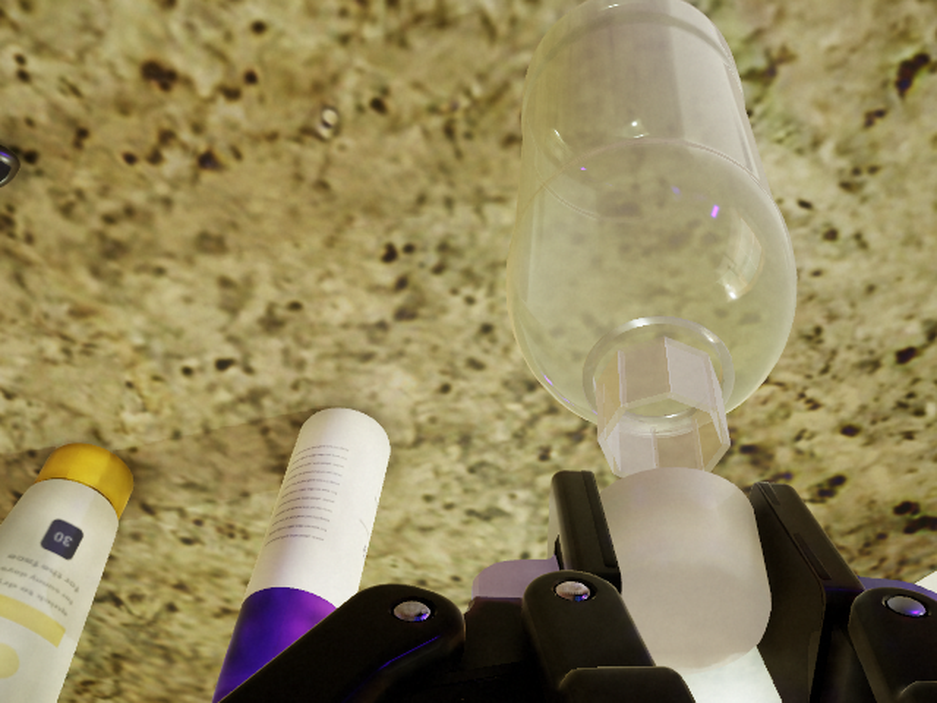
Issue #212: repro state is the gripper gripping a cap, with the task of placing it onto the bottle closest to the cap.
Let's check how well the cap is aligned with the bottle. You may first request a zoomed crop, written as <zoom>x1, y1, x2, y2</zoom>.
<zoom>490, 330, 830, 670</zoom>
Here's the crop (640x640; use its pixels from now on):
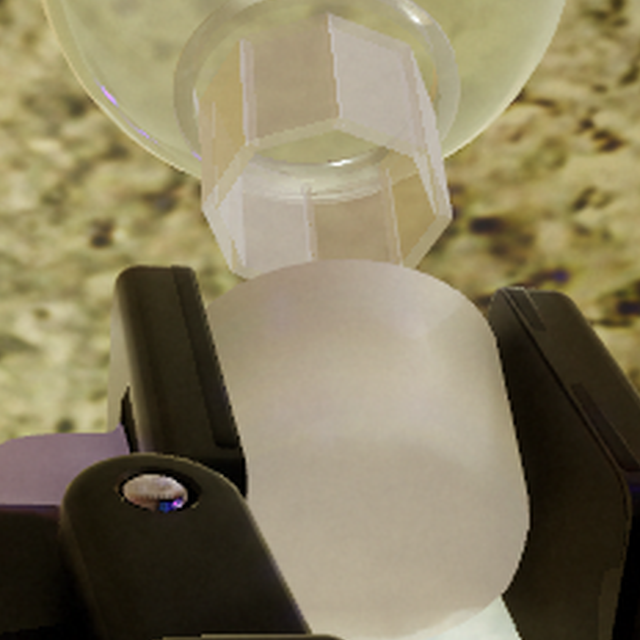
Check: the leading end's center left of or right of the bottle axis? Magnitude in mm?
left, 0.9 mm
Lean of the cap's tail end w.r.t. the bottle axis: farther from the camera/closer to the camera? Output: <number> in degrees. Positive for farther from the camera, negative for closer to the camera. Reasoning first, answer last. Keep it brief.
Leading end at (333, 374)
10 mm back along its center line: (345, 466)
If it were straight, that would be at (342, 464)
The difference has a component of 1.5 px farther from the camera
At about 8.24 px/mm, that's 1.5 / 8.24 = 0.2 mm
Its tail end leans asin(0.2 / 10) = 1° that way, so its leading end points closer to the camera
So: 1
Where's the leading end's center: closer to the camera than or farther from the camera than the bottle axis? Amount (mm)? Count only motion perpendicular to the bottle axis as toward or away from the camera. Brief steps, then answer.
Leading end at (333, 374), bottle at (327, 213)
Gap along the axis ≈ 17.7 mm
Pushed straight on, it lands at (319, 234)
Its miss has a component of 20.6 px farther from the camera
Scale that way ≈ 8.05 px/mm
Offset = 20.6 / 8.05 = 2.6 mm
So: farther, 2.6 mm
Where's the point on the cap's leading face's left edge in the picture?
(170, 389)
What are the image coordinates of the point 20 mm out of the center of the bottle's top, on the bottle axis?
(344, 372)
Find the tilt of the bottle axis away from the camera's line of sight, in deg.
42°
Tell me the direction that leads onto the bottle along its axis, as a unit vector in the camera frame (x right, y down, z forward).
[0.08, -0.60, 0.80]
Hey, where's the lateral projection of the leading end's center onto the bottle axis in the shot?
(342, 353)
